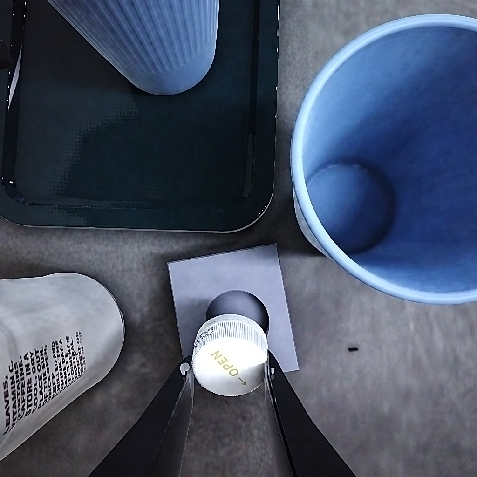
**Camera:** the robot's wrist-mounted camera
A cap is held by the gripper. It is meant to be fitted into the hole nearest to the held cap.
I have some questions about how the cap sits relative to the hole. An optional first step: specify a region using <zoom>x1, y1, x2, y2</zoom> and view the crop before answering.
<zoom>150, 240, 320, 410</zoom>
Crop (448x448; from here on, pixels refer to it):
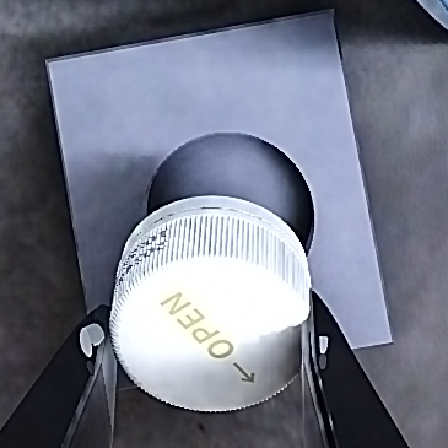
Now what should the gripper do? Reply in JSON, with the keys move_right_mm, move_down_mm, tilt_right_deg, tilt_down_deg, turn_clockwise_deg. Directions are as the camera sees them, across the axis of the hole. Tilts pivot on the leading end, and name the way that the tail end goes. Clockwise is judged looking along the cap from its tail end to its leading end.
{"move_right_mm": 1.3, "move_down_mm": -4.7, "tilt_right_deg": 0, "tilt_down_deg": -28, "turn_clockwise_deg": 0}
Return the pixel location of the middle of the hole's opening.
(227, 219)
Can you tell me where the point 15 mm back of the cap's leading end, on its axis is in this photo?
(210, 340)
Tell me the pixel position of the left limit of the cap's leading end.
(120, 271)
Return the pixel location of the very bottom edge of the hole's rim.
(227, 307)
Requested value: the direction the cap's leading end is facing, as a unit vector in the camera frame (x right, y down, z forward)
[0.03, -0.42, 0.91]
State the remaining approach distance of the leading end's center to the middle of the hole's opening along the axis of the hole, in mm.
Hard to tell from nearly end-on: probably 11 to 31 mm. A side view would settle it.
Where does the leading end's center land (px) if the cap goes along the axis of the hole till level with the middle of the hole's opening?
(220, 245)
